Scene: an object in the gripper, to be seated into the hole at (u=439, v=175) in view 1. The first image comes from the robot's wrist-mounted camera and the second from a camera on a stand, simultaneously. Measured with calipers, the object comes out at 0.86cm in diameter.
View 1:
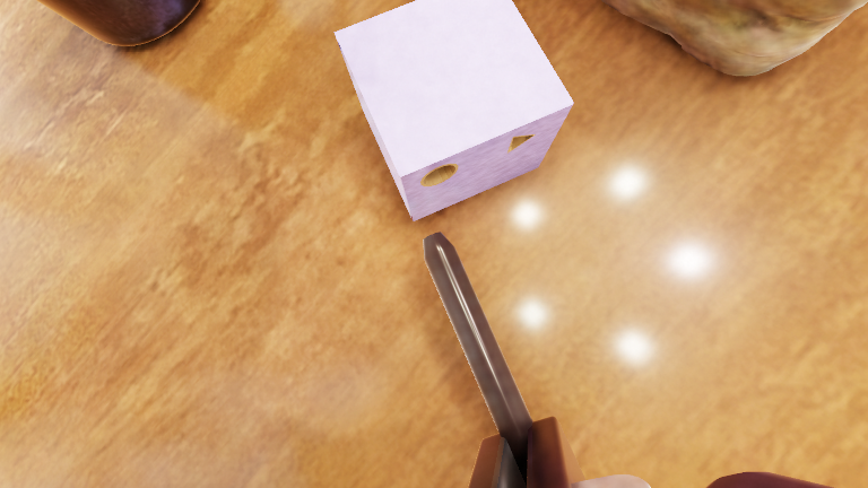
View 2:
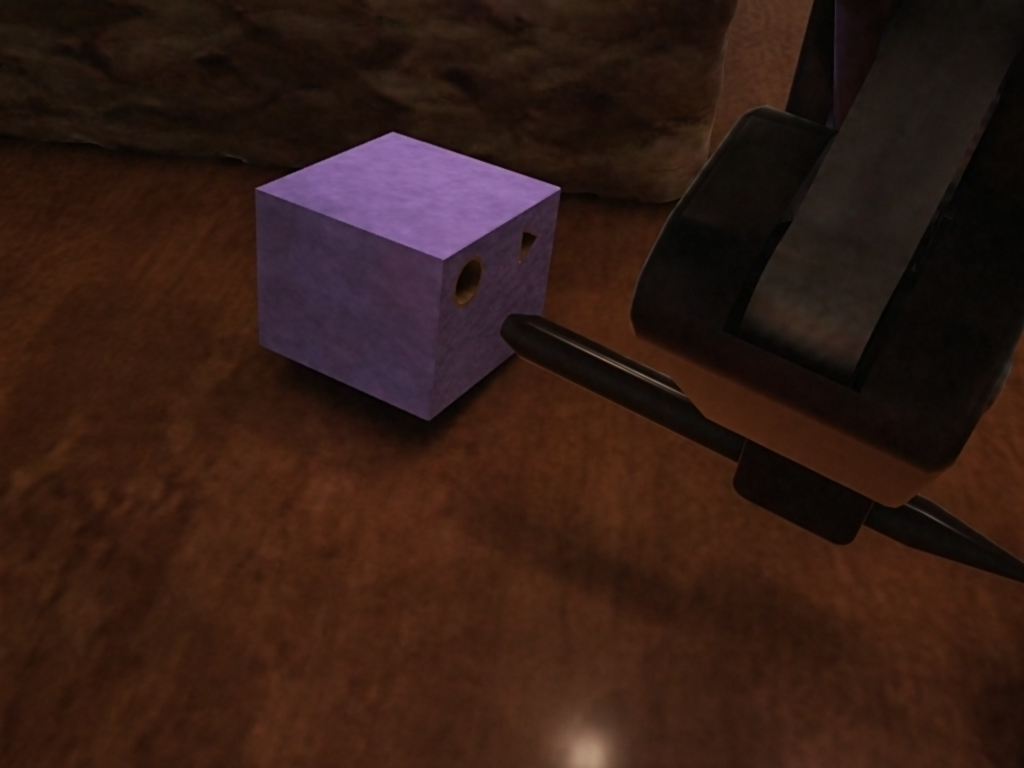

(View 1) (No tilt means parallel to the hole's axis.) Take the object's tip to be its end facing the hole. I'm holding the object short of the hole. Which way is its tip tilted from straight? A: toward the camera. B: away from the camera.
A

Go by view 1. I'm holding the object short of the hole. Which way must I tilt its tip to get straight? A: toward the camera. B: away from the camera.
B

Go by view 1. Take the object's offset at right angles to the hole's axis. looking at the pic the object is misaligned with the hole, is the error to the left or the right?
to the left

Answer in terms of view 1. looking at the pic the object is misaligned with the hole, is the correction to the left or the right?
to the right
